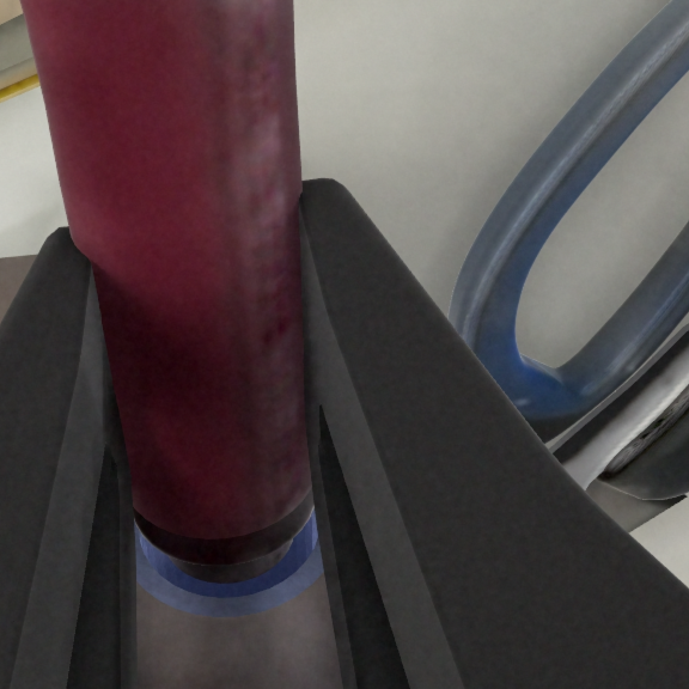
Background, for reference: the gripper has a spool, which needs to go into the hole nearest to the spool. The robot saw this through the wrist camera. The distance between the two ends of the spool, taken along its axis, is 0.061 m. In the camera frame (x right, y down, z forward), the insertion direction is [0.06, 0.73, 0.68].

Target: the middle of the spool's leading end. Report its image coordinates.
[228, 531]
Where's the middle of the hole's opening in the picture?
[229, 519]
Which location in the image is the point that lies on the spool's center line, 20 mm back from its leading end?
[206, 360]
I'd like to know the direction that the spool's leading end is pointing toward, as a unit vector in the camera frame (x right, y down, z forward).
[0.07, 0.77, 0.63]
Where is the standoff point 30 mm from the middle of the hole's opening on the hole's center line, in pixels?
[200, 277]
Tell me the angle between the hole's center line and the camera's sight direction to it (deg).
38°
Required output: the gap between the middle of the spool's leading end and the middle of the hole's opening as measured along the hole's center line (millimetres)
5.3 mm
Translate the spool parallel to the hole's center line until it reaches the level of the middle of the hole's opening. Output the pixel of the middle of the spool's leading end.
[233, 566]
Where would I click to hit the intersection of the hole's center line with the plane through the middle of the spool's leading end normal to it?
[225, 484]
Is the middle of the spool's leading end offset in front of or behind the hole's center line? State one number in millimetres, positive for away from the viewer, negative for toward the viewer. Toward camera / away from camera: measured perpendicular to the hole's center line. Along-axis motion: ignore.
-5.4
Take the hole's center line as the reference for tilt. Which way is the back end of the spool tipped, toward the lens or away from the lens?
Away from the lens
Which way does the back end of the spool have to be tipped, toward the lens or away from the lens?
Toward the lens
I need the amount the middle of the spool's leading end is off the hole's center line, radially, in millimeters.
5.4 mm
